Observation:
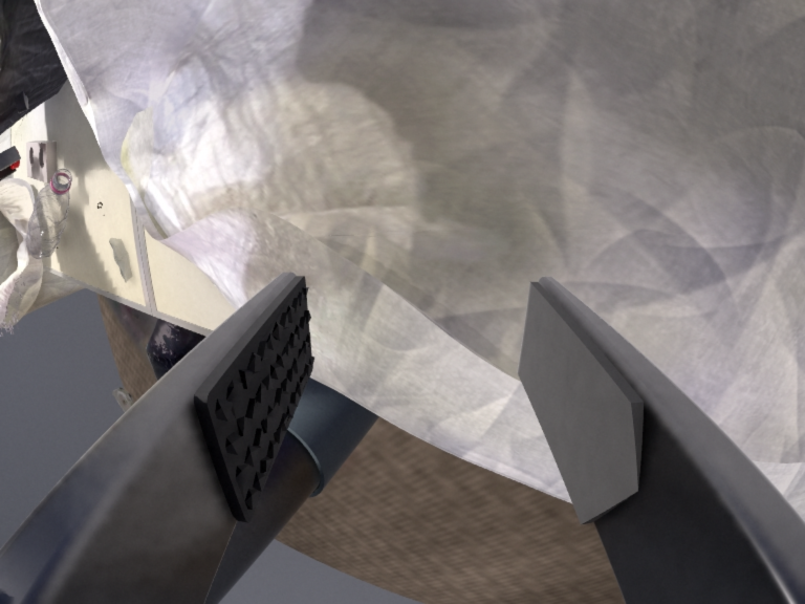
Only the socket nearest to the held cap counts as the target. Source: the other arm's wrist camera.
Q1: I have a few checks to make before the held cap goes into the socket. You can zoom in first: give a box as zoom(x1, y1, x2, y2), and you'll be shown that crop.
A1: zoom(0, 110, 110, 220)
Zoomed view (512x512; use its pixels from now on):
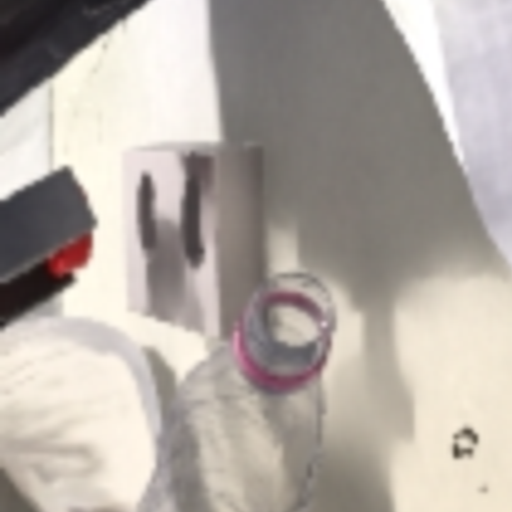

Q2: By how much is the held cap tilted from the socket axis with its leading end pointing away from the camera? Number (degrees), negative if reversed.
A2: 5.1
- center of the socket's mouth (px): [147, 216]
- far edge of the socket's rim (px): [137, 218]
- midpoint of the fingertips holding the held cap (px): [69, 226]
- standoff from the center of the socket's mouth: 26 mm
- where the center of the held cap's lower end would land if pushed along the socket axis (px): [146, 211]
